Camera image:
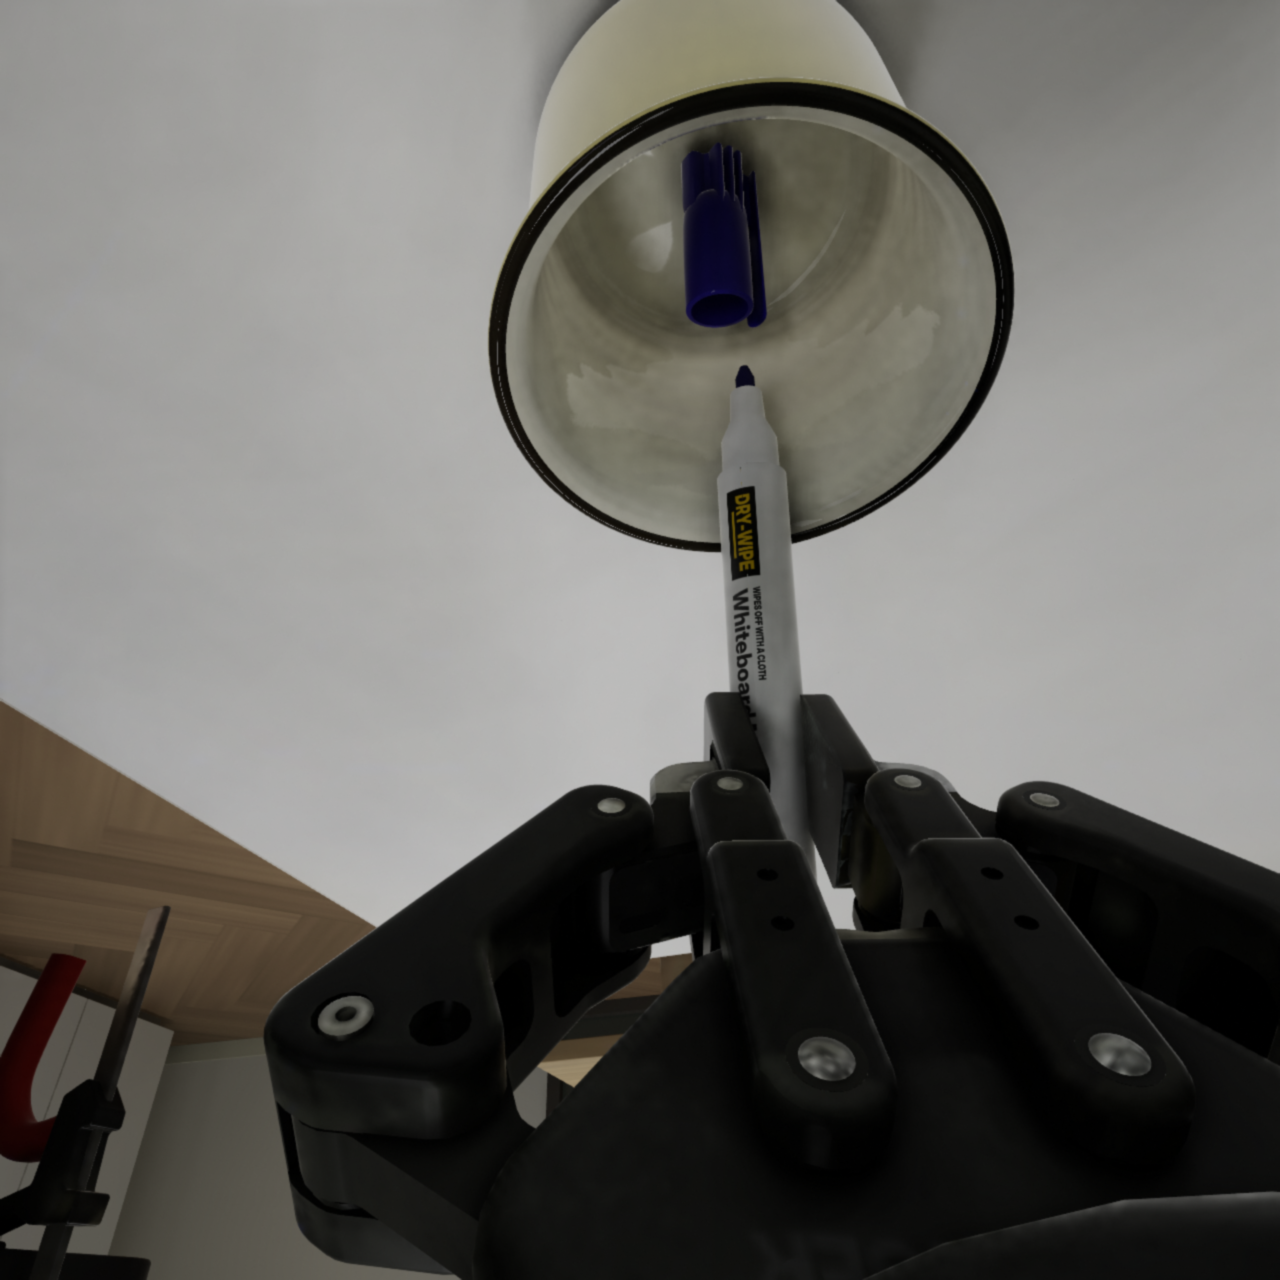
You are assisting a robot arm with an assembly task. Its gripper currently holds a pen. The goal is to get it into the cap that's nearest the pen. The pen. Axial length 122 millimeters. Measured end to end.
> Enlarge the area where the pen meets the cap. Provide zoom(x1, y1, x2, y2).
zoom(580, 170, 870, 460)
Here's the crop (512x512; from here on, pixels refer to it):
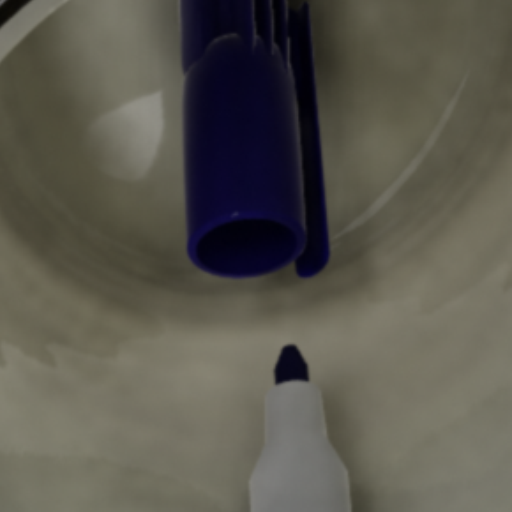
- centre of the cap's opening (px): (246, 247)
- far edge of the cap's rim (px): (248, 273)
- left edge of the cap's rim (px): (195, 252)
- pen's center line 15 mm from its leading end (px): (296, 447)
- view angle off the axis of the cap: 59°
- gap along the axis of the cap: 13.1 mm
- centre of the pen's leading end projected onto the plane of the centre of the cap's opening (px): (284, 252)
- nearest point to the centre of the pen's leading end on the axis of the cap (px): (251, 340)

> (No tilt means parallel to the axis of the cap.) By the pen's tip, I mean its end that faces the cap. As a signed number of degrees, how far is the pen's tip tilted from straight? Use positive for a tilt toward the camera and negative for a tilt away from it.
-7°

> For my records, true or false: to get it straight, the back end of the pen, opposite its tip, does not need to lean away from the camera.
False

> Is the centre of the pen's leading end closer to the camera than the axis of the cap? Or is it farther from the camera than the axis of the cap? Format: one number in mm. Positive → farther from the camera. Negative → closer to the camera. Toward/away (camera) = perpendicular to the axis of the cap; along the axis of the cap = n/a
+2.3
